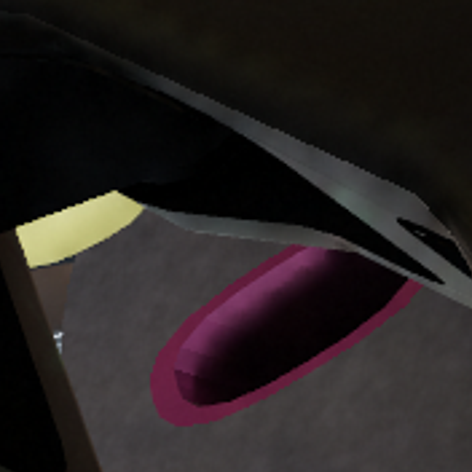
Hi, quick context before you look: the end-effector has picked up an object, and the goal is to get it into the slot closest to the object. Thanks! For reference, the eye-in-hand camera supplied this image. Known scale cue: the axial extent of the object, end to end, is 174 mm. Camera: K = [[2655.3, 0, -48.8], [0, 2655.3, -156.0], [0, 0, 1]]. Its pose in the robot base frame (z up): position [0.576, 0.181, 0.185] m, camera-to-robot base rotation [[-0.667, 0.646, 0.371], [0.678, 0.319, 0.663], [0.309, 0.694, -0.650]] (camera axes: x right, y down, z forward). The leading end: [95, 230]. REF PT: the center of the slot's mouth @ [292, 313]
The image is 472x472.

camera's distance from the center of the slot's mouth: 22.5 cm
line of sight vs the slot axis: 38 degrees
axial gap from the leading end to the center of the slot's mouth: 22.2 mm
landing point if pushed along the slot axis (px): [265, 289]

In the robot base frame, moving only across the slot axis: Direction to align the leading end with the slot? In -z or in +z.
+z

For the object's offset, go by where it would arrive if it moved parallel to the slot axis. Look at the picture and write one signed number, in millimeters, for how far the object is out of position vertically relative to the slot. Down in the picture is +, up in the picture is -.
-1.1 mm

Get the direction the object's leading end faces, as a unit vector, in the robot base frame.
[0.19, 0.98, 0.03]

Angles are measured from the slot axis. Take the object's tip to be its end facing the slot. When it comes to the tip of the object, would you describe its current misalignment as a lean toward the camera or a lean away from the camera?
Away

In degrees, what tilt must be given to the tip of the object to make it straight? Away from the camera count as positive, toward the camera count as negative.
-6°

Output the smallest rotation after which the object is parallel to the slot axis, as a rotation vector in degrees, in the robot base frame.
[-2, 0, 11]

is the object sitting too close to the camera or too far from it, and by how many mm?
too far from the camera, 3.4 mm

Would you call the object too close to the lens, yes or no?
No

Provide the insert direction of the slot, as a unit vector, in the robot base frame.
[0.00, 1.00, 0.00]

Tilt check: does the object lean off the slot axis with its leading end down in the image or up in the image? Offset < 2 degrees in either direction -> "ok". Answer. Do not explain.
down

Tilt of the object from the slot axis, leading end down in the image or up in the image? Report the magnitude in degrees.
10 degrees down
